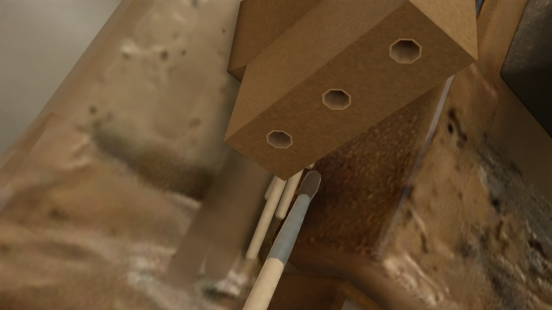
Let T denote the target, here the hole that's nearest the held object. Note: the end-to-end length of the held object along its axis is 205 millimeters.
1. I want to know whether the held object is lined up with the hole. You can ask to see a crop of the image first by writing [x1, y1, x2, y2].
[220, 30, 440, 250]
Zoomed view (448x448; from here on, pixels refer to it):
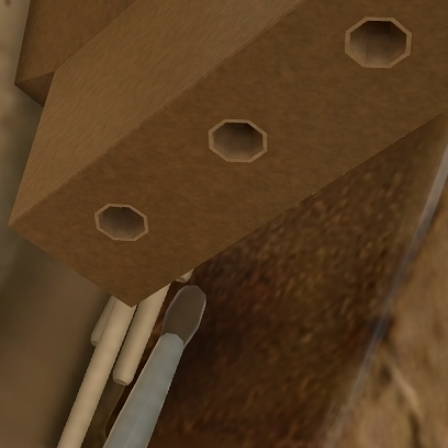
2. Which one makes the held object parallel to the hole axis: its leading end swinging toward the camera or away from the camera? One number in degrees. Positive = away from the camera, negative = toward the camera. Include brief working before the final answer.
If it were straight, the held object would be seen about 51° from end-on
It's seen about 37° from end-on
Its tail end leans 51 - 37 = 14° toward the camera, so its leading end points away from the camera
So: -14
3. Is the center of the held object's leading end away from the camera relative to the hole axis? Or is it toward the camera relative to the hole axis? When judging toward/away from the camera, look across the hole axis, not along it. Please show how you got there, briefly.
Leading end at (197, 285), hole at (237, 141)
Gap along the axis ≈ 36.4 mm
Pushed straight in, it lands at (221, 148)
Its miss has a component of 9.8 px away from the camera
Scale that way ≈ 3.58 px/mm
Offset = 9.8 / 3.58 = 2.7 mm
So: away
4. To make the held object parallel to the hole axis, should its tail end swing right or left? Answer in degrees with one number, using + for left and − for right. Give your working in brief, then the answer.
Leading end at (197, 285)
30 mm back along its center line: (153, 385)
If it were straight, that would be at (174, 420)
The difference has a component of 26.1 px left
At about 6.0 px/mm, that's 26.1 / 6.0 = 4.4 mm
Its tail end leans asin(4.4 / 30) = 8° that way, so its leading end points right
So: -8
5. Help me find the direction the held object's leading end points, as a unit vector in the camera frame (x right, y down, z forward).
[0.29, -0.53, 0.79]
